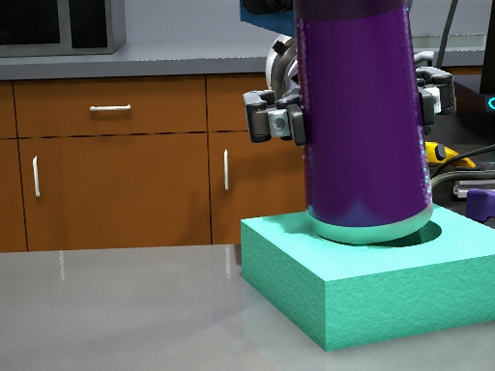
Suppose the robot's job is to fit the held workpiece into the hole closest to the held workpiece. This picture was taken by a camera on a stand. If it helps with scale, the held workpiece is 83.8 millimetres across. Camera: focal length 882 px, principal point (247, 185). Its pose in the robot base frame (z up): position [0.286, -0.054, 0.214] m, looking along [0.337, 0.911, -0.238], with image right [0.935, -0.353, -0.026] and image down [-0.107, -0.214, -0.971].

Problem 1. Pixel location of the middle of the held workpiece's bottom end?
(369, 214)

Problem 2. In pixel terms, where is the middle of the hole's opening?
(377, 228)

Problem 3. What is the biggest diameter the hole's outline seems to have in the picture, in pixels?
128 px

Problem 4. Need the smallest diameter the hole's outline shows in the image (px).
36 px

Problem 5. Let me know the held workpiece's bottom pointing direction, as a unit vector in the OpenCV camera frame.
[0.14, 0.91, 0.39]

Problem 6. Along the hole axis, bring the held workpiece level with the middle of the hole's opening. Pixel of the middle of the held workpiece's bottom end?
(369, 227)

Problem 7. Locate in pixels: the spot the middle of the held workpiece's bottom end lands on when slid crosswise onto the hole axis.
(377, 215)

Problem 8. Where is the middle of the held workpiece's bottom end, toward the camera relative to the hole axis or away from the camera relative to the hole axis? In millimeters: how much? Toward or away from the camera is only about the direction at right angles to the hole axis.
Unclear from this view: somewhere between 1.0 mm toward and 10.0 mm away. A closer look or another angle would help.

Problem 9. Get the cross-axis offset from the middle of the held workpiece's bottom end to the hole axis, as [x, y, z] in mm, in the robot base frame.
[3.8, -4.0, 0.0]

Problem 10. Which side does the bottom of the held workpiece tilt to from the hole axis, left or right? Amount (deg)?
Right, 5°

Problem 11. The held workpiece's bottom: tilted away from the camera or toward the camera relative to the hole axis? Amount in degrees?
Away, 10°

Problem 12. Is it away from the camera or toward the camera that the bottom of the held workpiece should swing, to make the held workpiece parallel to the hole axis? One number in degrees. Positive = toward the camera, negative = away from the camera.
10

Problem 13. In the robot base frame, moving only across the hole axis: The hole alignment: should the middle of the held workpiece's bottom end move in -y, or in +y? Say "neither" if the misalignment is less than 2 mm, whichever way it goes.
-y

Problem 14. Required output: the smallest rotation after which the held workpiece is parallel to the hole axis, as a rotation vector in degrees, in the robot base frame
[-7, 10, 0]

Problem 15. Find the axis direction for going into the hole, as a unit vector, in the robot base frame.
[0.00, 0.00, -1.00]

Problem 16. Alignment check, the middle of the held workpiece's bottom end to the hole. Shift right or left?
Right

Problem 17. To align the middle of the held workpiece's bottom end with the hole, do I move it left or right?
Right
